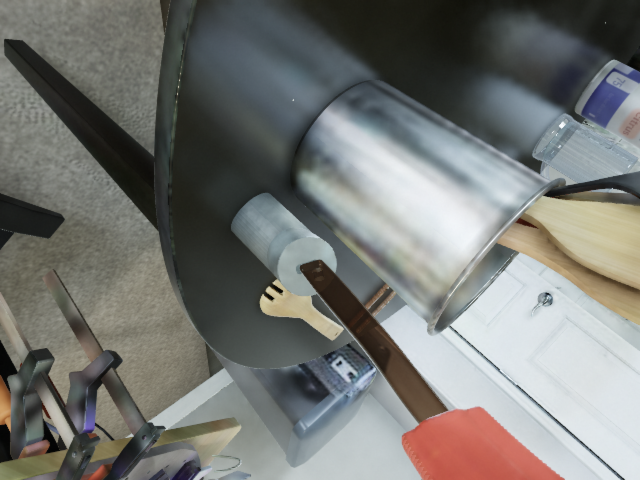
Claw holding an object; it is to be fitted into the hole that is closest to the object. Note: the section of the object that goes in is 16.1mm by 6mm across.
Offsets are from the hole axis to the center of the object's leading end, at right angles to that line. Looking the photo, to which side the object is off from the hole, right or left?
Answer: Left
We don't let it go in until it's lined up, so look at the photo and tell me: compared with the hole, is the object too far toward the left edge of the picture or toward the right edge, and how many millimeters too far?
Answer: Toward the left edge, 1.6 mm
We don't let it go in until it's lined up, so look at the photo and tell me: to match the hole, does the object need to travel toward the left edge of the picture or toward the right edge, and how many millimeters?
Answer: Toward the right edge, 1.6 mm
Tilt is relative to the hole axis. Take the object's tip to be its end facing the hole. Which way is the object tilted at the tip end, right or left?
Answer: Right
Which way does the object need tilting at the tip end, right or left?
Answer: Left
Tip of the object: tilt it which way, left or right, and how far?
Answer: 2.3° to the left
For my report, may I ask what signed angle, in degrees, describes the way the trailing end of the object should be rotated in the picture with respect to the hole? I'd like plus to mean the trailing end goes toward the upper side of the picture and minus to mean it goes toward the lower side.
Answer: +2.3°
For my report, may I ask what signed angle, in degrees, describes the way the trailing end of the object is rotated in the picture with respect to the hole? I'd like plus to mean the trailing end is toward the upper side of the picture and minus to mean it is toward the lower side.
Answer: -2.3°
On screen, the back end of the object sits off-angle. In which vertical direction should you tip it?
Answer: Up
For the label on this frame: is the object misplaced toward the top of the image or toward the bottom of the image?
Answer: Top
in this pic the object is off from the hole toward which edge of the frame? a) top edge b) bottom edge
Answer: a
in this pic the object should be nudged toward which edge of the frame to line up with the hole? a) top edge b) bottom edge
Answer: b
